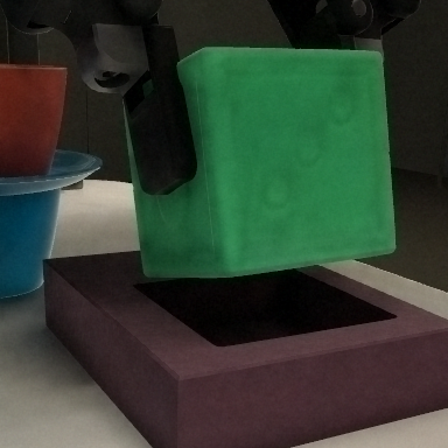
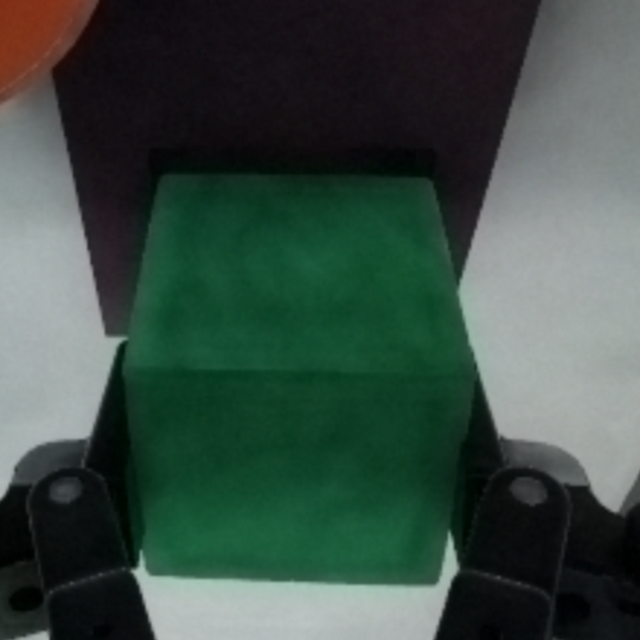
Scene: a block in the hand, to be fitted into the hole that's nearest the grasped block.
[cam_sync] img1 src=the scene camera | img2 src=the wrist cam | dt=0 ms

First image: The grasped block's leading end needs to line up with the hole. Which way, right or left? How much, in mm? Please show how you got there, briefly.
Leading end at [264, 266], hole at [259, 300]
Gap along the axis ≈ 10.2 mm
Pushed straight in, it lands at [262, 300]
Its miss has a component of 2.9 px right
Scale that way ≈ 3.45 px/mm
Offset = 2.9 / 3.45 = 0.8 mm
So: 0.8 mm left

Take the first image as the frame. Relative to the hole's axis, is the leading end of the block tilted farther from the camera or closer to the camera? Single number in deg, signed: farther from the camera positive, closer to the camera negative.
-12

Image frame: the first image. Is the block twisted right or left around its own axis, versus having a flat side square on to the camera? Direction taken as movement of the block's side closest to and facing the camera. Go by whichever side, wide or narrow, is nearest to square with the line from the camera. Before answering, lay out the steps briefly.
Across its leading end, its midline runs from [179, 278] to [339, 255]
Square to the camera, that would run from [171, 276] to [357, 255]
So it's rolled about 31° right
So: Right
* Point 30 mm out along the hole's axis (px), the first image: [264, 196]
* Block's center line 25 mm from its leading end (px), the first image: [254, 177]
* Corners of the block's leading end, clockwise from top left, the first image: [141, 278], [291, 257], [399, 253], [226, 279]
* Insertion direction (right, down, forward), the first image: [-0.04, 0.94, 0.33]
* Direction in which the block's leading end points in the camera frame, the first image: [0.11, 0.99, 0.13]
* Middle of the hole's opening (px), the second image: [287, 238]
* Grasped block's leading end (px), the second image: [292, 278]
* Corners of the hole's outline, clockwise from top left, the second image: [146, 146], [439, 148], [403, 314], [165, 311]
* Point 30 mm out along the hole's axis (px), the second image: [290, 359]
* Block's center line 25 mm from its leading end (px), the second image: [292, 362]
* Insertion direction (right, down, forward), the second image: [0.02, -0.74, 0.67]
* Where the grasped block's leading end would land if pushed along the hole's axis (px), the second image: [291, 240]

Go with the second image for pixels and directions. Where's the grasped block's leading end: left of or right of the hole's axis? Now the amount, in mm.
0.7 mm right

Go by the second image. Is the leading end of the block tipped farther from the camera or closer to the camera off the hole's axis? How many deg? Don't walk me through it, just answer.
15 deg farther

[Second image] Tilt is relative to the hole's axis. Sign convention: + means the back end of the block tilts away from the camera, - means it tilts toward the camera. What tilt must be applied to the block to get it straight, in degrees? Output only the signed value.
+15
